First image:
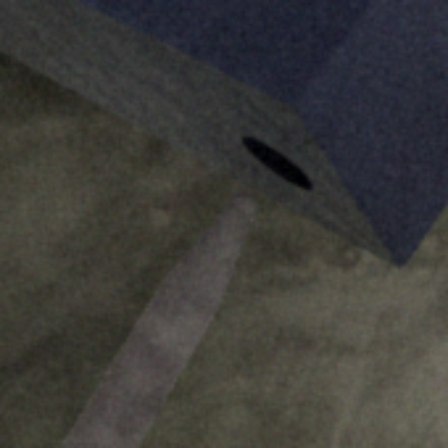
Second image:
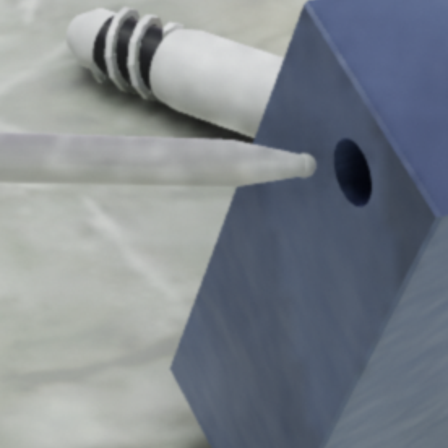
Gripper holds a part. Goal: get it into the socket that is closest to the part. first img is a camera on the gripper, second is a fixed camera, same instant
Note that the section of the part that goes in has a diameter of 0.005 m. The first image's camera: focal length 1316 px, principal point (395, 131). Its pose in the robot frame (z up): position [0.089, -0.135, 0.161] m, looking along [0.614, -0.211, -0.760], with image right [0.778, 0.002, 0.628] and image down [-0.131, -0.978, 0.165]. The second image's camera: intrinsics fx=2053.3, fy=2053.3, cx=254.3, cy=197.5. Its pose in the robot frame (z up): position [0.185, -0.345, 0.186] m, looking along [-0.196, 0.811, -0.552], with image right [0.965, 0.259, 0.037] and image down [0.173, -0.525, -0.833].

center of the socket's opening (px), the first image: (277, 163)
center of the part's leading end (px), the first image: (249, 196)
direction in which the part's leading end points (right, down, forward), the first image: [0.41, -0.75, 0.52]
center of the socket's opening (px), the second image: (352, 172)
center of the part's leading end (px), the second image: (314, 165)
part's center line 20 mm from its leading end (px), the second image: (148, 161)
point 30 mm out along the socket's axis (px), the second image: (101, 244)
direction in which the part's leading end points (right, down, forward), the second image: [0.86, 0.01, 0.51]
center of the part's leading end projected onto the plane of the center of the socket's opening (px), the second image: (347, 156)
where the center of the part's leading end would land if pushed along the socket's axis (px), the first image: (277, 157)

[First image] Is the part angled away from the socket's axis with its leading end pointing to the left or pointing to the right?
left

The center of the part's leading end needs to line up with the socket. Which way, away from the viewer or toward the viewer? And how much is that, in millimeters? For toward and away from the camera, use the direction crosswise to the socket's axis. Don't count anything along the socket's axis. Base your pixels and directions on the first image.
1.8 mm away

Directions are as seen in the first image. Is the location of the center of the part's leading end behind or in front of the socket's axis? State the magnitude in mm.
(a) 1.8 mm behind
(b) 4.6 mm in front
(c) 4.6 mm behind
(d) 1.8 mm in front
d

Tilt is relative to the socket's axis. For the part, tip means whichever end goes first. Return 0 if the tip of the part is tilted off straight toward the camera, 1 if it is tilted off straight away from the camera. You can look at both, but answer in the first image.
1

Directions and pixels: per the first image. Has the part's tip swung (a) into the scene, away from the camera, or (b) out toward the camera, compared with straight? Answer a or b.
a
